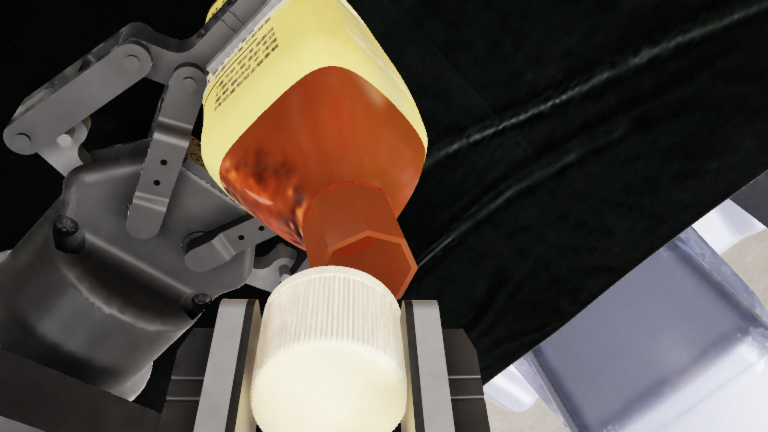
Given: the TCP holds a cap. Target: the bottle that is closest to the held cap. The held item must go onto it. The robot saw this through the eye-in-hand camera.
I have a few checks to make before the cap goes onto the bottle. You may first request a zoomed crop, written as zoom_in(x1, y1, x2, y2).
zoom_in(170, 132, 470, 432)
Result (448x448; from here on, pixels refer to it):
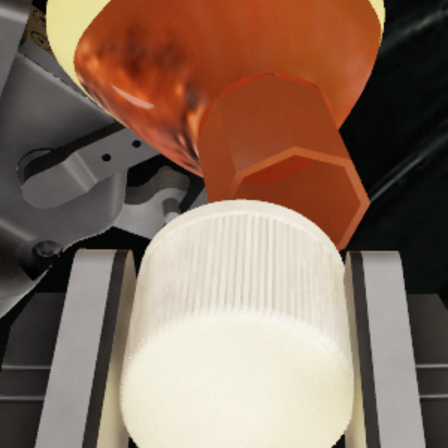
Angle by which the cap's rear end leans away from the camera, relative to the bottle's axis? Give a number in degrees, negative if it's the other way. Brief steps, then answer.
Leading end at (244, 283)
20 mm back along its center line: (240, 378)
If it were straight, that would be at (270, 387)
The difference has a component of 15.3 px closer to the camera
At about 5.07 px/mm, that's 15.3 / 5.07 = 3.0 mm
Its rear end leans asin(3.0 / 20) = 9° that way, so its leading end points farther from the camera
Final answer: -9
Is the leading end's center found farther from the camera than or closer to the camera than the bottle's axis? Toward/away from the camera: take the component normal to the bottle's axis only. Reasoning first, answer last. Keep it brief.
Leading end at (244, 283), bottle at (293, 212)
Gap along the axis ≈ 7.2 mm
Pushed straight on, it lands at (236, 252)
Its miss has a component of 21.2 px farther from the camera
Scale that way ≈ 4.86 px/mm
Offset = 21.2 / 4.86 = 4.4 mm
Final answer: Farther
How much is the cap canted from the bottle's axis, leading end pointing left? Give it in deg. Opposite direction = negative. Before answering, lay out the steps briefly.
Leading end at (244, 283)
20 mm back along its center line: (240, 378)
If it were straight, that would be at (270, 387)
The difference has a component of 25.7 px left
At about 7.73 px/mm, that's 25.7 / 7.73 = 3.3 mm
Its rear end leans asin(3.3 / 20) = 9° that way, so its leading end points right
Final answer: -9
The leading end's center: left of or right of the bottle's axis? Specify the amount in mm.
Left, 10.1 mm
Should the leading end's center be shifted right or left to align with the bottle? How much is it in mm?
Right, 10.1 mm
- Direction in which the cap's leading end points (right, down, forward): [-0.04, -0.46, 0.89]
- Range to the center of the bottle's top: 14.1 cm
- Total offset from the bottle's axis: 11.0 mm
